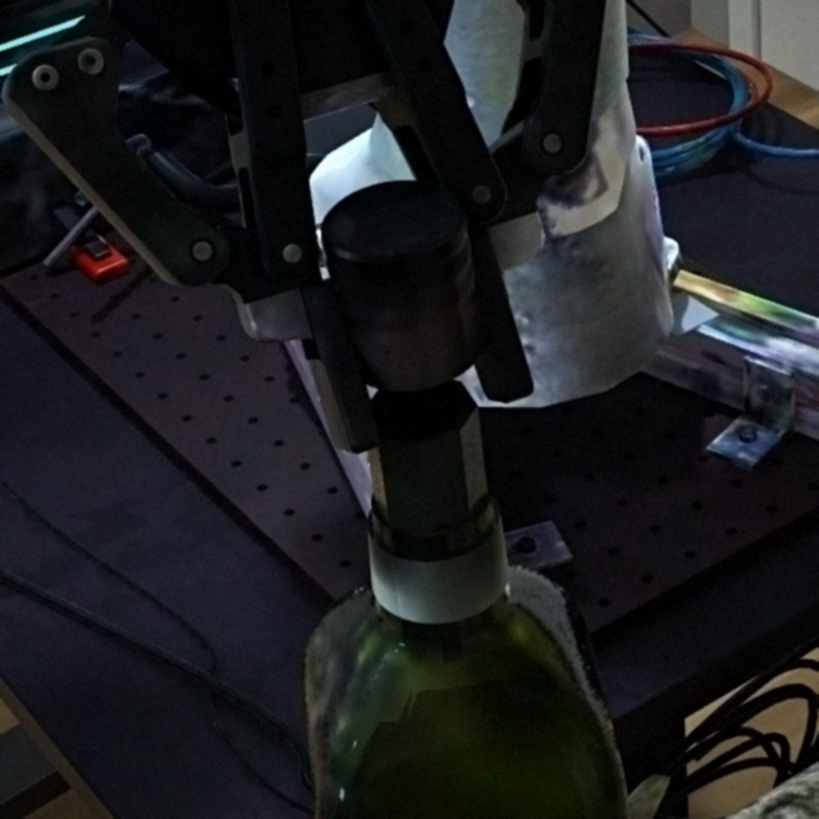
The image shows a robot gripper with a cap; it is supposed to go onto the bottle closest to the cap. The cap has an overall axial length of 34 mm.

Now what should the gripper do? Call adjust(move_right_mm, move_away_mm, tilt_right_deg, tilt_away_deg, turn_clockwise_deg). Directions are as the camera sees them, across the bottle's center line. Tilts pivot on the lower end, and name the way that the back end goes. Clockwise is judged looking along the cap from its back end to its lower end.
adjust(-0.5, -3.5, 2, 0, 0)
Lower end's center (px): (413, 348)
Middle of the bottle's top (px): (419, 408)
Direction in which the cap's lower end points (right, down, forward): [0.14, 0.78, 0.61]
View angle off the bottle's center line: 53.0°
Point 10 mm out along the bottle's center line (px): (414, 372)
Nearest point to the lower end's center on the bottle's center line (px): (412, 358)
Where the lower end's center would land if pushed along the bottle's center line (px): (420, 399)
